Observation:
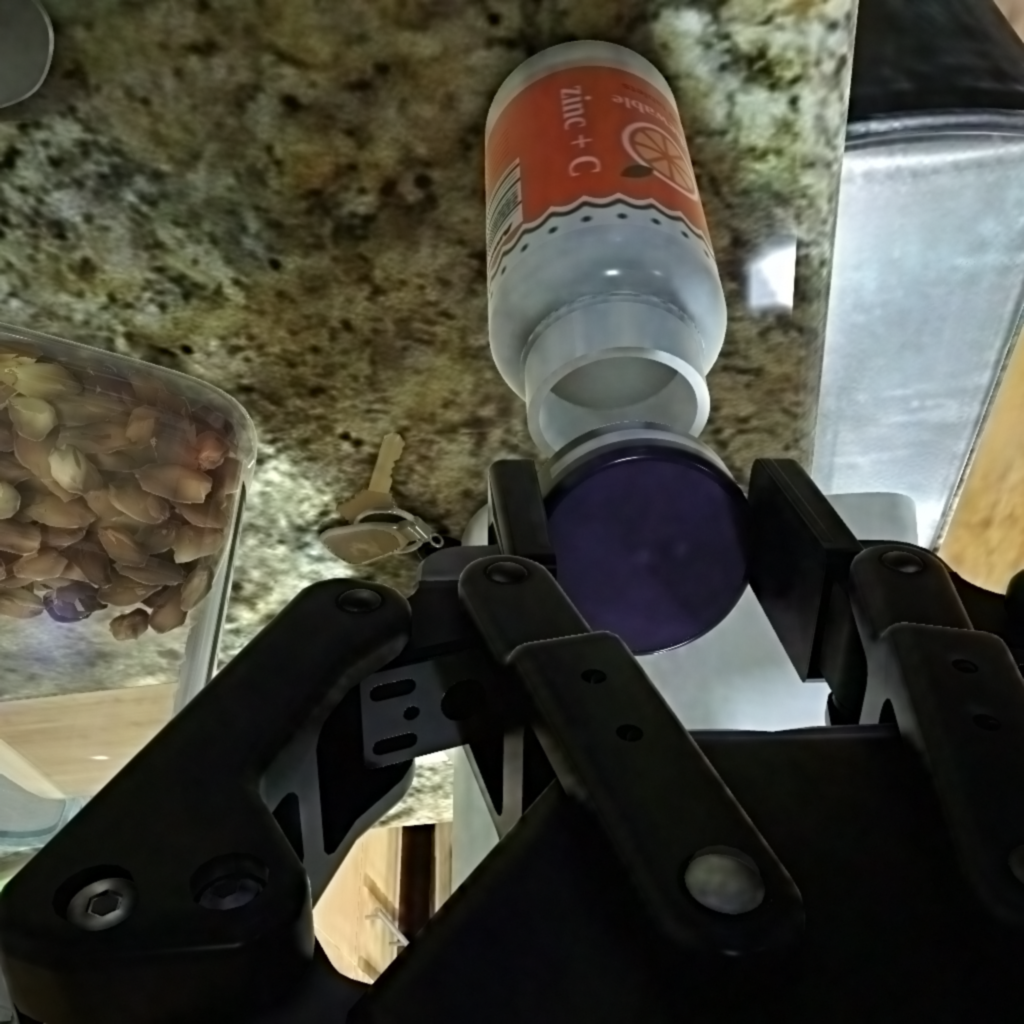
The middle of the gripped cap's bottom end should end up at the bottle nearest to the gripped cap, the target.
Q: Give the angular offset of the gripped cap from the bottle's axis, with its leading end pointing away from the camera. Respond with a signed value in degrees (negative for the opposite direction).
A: 27
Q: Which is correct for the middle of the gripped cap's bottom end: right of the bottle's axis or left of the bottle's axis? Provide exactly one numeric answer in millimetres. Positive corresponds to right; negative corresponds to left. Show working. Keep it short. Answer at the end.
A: Leading end at (630, 523), bottle at (618, 415)
Gap along the axis ≈ 25.5 mm
Pushed straight on, it lands at (616, 422)
Its miss has a component of 2.2 px left
Scale that way ≈ 5.11 px/mm
Offset = 2.2 / 5.11 = 0.4 mm
So: -0.4
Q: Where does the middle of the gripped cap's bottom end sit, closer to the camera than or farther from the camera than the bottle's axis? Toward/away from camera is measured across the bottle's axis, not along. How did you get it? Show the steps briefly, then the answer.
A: Leading end at (630, 523), bottle at (618, 415)
Gap along the axis ≈ 25.5 mm
Pushed straight on, it lands at (616, 422)
Its miss has a component of 6.8 px farther from the camera
Scale that way ≈ 3.51 px/mm
Offset = 6.8 / 3.51 = 1.9 mm
So: farther
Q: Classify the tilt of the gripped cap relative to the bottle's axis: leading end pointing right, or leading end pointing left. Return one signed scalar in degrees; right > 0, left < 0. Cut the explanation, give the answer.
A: -5
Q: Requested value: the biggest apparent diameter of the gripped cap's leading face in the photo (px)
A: 220
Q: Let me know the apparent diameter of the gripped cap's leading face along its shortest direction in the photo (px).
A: 196
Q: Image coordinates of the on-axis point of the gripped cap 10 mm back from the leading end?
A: (638, 547)
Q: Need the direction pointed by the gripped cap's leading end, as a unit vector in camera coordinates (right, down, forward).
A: [-0.04, -0.40, 0.92]
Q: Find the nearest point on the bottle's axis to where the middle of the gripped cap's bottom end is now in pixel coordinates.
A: (631, 516)
